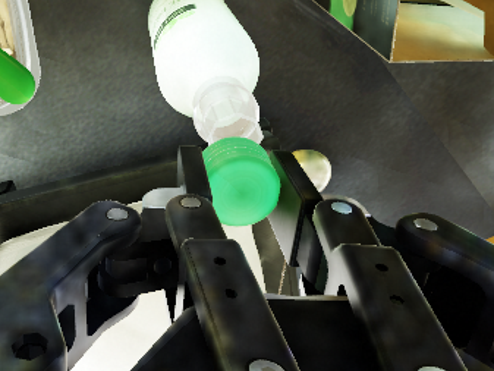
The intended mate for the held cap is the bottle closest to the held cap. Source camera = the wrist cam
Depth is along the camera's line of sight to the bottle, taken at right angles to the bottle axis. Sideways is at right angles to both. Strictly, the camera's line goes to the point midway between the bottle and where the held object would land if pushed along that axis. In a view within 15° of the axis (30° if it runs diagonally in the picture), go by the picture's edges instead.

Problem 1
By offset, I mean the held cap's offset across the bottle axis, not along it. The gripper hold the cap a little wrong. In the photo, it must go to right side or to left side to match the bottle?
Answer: Right side
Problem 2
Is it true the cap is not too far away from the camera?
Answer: No
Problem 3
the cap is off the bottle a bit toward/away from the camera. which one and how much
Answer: away, 4.0 mm
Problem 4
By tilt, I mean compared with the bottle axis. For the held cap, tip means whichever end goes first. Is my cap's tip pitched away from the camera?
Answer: Yes.
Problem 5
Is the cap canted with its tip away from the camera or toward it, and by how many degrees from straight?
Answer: Tip away from the camera, 6.6°
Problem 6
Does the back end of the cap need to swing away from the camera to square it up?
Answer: Yes
